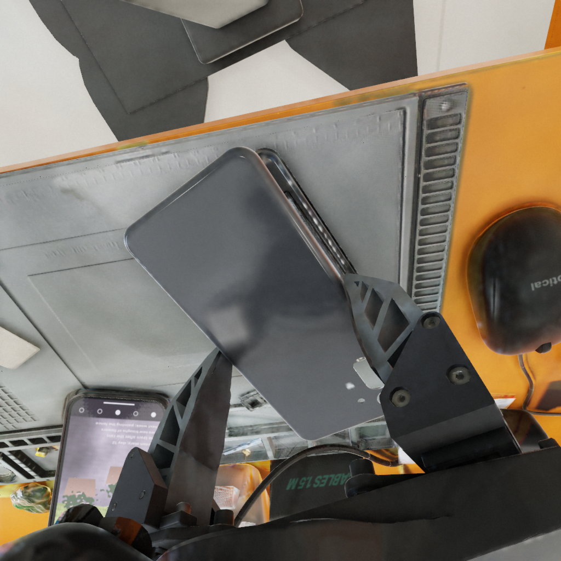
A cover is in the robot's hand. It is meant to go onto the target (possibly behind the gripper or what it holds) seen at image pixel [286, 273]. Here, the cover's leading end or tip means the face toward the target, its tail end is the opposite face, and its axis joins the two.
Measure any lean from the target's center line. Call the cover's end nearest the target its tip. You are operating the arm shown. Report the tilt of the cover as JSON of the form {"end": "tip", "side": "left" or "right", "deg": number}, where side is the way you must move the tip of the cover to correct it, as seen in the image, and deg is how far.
{"end": "tip", "side": "left", "deg": 5}

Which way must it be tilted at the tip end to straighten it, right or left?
left

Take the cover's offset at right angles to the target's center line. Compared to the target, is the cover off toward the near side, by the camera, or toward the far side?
Toward the far side, 7 mm.

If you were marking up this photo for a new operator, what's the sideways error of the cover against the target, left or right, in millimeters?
Left, 3 mm

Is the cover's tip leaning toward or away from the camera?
It's leaning away from the camera.

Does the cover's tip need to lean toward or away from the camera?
It needs to lean toward the camera.

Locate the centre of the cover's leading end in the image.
(283, 321)

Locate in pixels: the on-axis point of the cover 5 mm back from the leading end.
(282, 327)

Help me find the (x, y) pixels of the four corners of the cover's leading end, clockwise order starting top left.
(120, 233), (247, 135), (419, 395), (305, 437)

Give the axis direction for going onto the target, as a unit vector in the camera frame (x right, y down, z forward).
[-0.01, -0.58, 0.82]

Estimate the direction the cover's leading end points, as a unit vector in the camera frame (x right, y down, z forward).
[0.08, -0.47, 0.88]

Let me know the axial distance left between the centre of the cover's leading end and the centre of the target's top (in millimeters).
34 mm

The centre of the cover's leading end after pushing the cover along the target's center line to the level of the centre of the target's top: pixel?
(282, 283)
